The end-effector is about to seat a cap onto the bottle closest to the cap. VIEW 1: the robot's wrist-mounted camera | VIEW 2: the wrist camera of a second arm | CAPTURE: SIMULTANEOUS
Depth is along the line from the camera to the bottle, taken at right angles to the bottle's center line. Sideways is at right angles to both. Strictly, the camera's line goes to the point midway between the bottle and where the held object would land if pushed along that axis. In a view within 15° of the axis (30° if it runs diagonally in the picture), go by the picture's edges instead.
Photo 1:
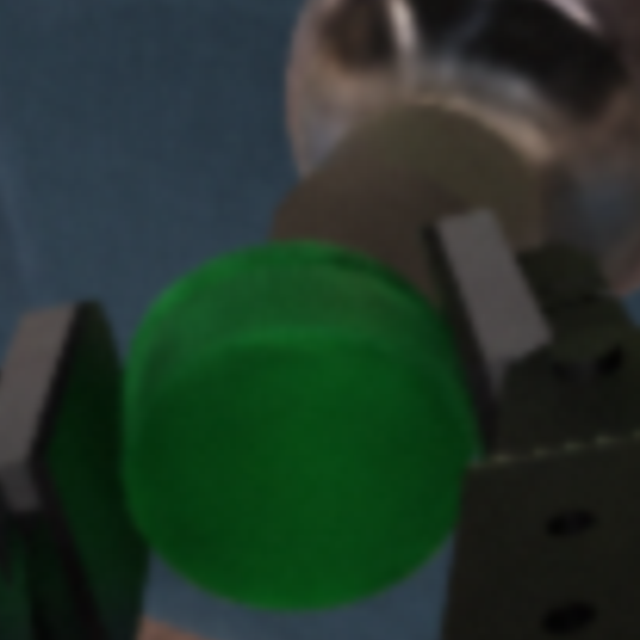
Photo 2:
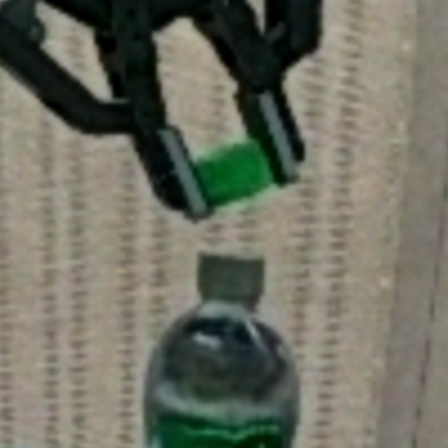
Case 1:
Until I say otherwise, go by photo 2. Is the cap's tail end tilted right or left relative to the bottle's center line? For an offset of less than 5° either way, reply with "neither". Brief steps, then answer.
Leading end at [237, 195]
10 mm back along its center line: [227, 171]
If it were straight, that would be at [238, 169]
The difference has a component of 11.7 px left
At about 2.71 px/mm, that's 11.7 / 2.71 = 4.3 mm
Its tail end leans asin(4.3 / 10) = 25° that way, so its leading end points right
So: left

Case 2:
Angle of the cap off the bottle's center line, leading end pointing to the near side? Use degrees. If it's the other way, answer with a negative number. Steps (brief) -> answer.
If it were straight, the cap would be seen about 87° from end-on
It's seen about 81° from end-on
Its tail end leans 87 - 81 = 6° to the near side, so its leading end points to the far side
So: -6

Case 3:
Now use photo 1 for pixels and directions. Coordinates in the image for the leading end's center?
[290, 382]

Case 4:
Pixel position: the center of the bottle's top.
[383, 270]

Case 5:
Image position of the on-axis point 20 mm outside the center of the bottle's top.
[307, 366]

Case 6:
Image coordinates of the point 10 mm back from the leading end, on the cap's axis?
[295, 438]

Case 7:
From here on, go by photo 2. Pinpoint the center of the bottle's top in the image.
[232, 253]

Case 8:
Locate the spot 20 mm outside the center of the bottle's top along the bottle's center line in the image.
[235, 202]

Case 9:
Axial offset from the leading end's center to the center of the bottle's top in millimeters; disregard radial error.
23.0 mm

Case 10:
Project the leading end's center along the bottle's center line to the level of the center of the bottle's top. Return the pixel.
[233, 253]

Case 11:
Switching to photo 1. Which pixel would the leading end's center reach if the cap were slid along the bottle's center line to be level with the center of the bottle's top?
[379, 270]

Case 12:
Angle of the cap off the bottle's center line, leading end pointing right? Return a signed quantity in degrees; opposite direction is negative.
-20

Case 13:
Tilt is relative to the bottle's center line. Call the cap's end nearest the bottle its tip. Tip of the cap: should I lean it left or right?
Right.
